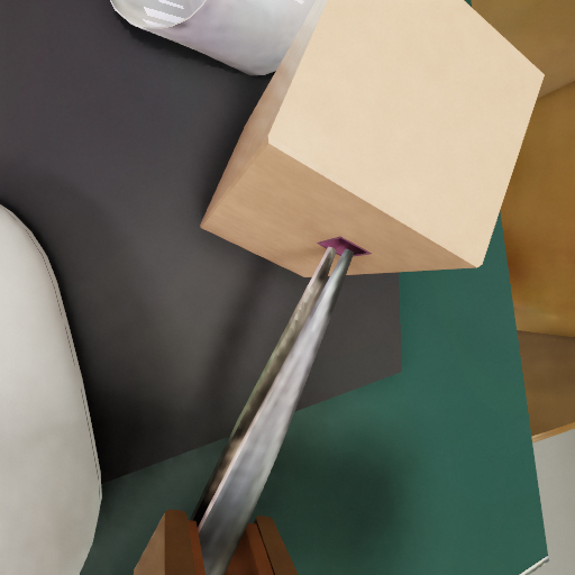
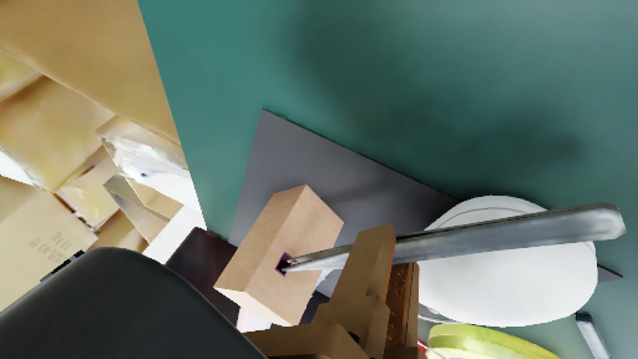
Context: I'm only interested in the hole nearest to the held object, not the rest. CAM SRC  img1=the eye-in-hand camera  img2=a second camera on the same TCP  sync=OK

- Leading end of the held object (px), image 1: (340, 249)
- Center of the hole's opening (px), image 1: (342, 248)
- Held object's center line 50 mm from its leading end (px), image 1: (239, 476)
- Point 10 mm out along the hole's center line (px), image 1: (324, 292)
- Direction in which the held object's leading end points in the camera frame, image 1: [0.41, -0.91, 0.02]
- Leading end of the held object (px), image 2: (285, 264)
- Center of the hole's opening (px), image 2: (284, 263)
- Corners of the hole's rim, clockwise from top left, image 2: (284, 252), (292, 259), (284, 275), (275, 268)
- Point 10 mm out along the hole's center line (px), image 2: (295, 264)
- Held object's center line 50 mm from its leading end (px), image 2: (359, 254)
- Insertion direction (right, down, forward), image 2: [-0.66, 0.19, 0.73]
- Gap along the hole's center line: 0.5 mm
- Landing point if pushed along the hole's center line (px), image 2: (284, 264)
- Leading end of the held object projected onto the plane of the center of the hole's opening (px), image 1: (341, 247)
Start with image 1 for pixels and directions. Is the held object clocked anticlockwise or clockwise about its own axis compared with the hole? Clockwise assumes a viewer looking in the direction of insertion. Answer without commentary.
Clockwise
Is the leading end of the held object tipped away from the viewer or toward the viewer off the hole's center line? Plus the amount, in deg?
Toward, 6.1°
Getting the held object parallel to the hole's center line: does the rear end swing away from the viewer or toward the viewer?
Toward
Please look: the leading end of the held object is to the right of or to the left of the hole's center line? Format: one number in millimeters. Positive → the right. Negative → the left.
-0.2
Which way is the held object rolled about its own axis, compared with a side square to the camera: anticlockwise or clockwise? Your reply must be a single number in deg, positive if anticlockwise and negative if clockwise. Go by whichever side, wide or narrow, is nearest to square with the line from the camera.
-34.9
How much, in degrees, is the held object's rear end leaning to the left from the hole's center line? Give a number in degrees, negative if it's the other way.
2.8
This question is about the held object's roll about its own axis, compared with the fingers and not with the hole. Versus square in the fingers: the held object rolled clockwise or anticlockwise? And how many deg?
Clockwise, 1.4°
